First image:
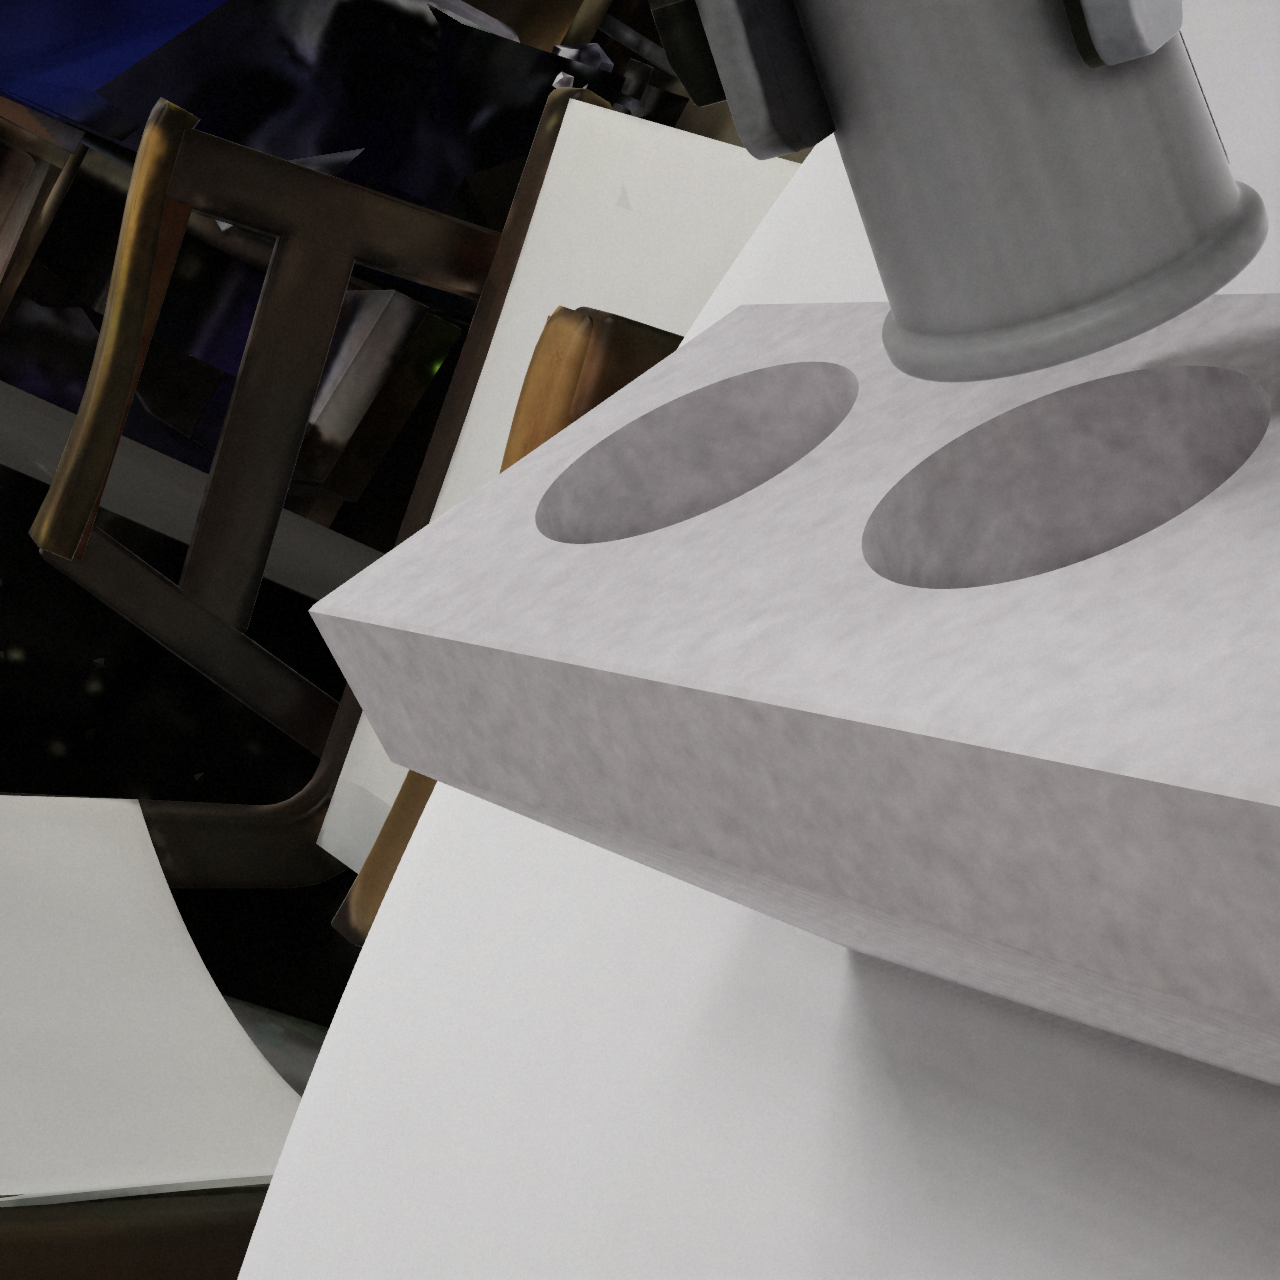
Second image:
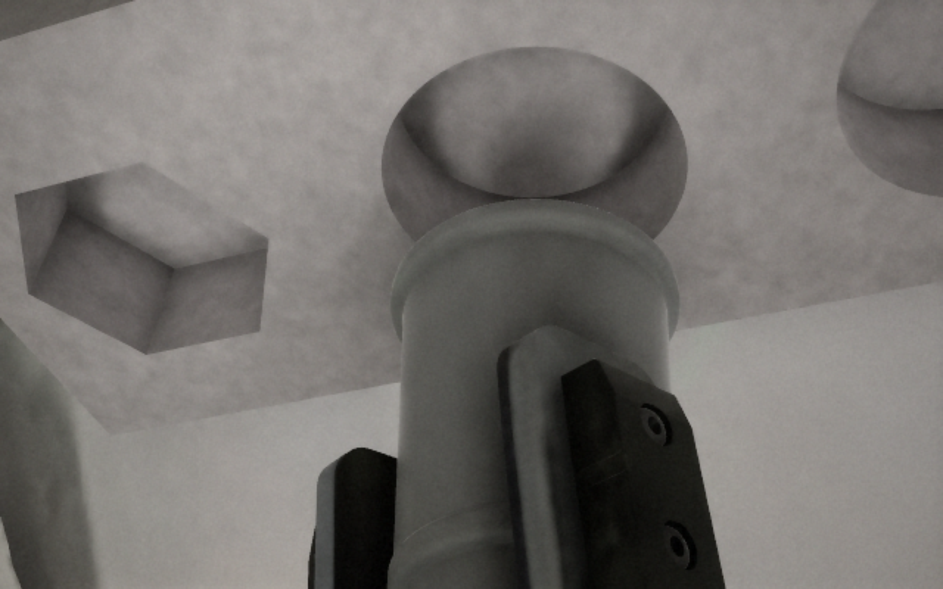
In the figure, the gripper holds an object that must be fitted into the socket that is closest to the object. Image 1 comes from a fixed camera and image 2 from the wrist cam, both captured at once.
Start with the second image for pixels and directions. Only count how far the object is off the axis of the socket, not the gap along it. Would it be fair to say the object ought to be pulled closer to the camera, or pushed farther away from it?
pulled
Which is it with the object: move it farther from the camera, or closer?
Move it closer to the camera, 10 mm.
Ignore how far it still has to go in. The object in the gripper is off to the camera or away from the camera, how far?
Away from the camera, 10 mm.
